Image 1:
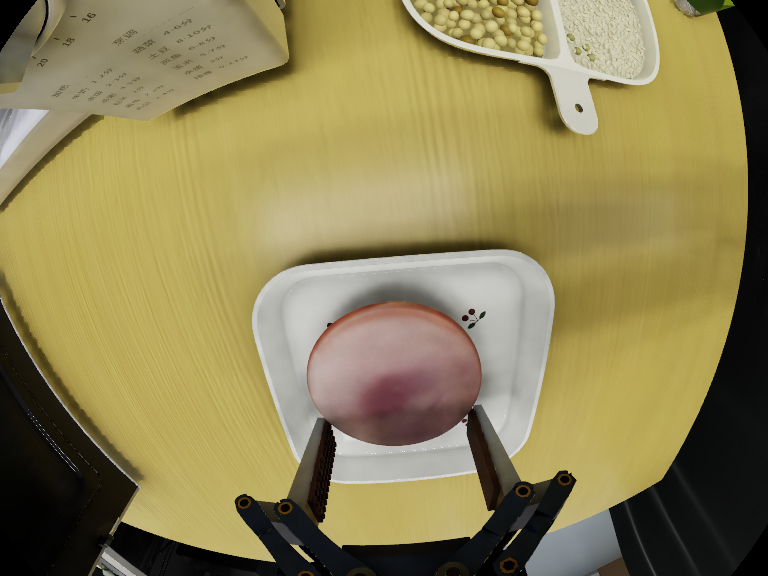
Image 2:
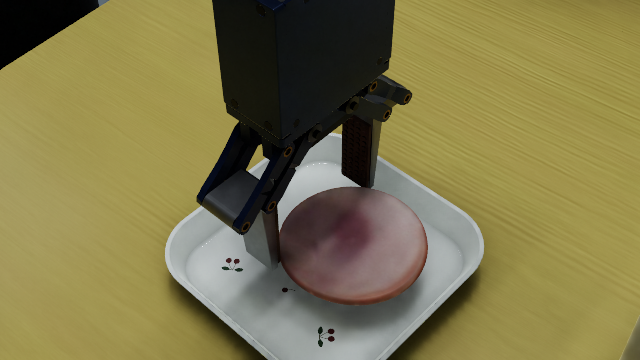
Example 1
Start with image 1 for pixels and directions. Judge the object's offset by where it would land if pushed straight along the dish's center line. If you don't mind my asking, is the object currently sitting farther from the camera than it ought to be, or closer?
closer
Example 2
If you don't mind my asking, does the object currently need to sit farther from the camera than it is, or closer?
farther
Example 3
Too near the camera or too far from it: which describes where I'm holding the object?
Too near the camera.
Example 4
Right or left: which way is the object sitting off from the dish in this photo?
left
